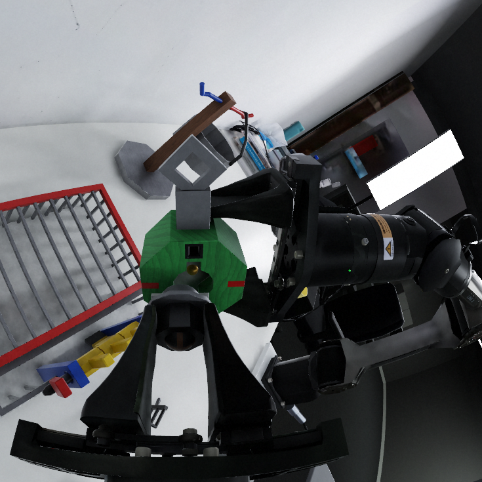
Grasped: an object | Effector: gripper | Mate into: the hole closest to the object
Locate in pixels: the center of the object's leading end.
x=180, y=295
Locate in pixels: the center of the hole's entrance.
x=193, y=284
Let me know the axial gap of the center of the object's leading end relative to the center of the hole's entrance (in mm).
7 mm
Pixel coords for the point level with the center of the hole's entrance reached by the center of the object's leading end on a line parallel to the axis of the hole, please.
x=180, y=287
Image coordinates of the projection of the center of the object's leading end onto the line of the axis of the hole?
x=194, y=292
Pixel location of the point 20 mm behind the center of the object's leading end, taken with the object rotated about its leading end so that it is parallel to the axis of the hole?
x=180, y=319
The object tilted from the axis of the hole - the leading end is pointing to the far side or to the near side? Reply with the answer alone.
near side
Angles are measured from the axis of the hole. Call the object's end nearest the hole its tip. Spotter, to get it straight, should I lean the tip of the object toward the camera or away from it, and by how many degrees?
Away from the camera, 6°
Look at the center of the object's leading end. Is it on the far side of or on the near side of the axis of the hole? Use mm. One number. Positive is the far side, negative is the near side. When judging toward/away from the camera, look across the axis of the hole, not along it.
+2
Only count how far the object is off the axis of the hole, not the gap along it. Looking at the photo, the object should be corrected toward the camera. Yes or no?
Yes
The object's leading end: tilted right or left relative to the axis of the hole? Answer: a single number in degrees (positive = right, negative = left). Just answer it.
0
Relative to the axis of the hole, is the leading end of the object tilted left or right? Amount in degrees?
0°
